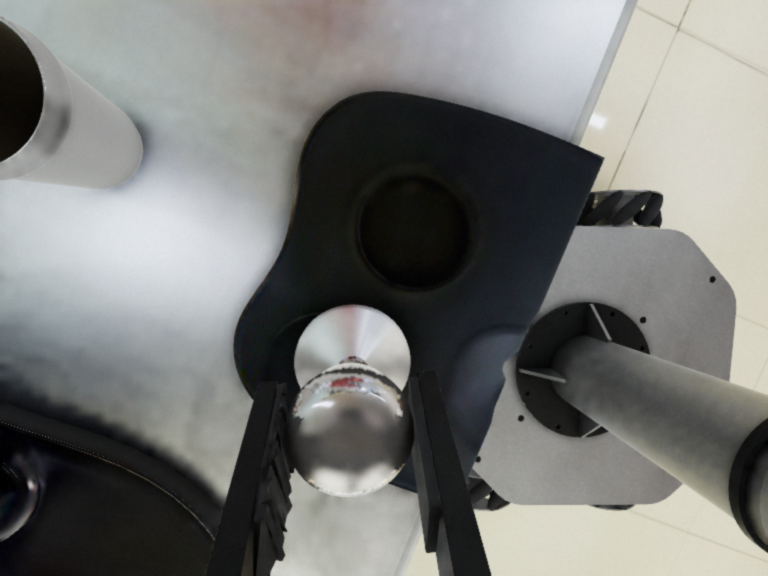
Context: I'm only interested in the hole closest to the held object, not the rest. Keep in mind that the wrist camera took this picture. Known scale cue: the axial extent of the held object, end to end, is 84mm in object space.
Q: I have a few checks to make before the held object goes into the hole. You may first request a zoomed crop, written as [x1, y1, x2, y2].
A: [230, 230, 510, 510]
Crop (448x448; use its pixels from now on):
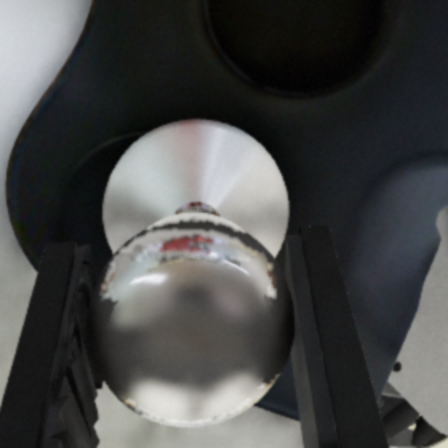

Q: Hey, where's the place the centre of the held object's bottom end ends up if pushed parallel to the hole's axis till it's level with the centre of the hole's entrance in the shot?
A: (197,199)

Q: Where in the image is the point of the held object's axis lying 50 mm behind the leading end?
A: (194,273)

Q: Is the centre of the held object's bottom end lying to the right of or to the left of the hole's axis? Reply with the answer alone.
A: right

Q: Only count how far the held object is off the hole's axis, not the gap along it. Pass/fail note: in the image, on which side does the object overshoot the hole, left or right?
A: Right

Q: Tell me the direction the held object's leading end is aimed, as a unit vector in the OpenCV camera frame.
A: [-0.06, -0.15, 0.99]

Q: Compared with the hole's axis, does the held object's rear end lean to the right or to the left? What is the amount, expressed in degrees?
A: right, 1°

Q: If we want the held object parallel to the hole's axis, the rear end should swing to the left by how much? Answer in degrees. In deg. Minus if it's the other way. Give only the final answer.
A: 1

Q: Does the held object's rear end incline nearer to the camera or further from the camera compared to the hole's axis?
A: further

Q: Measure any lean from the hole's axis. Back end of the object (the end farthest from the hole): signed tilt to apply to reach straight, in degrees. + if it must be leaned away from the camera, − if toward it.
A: -4°

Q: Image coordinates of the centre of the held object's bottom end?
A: (196,208)

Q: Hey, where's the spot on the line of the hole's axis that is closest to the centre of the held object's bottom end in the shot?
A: (148,239)

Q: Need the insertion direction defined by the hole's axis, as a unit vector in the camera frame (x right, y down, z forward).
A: [-0.06, -0.08, 1.00]

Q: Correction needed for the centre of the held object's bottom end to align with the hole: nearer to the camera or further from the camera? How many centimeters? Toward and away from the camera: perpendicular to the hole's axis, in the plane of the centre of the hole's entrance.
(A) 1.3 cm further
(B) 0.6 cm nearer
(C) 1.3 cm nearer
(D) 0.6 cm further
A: A

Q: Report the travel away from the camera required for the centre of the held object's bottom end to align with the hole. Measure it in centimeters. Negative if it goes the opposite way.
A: 1.3

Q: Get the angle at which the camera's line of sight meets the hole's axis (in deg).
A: 17°

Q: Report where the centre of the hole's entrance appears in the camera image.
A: (151,229)

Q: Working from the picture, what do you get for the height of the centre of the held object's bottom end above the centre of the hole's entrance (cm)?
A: 1.1 cm
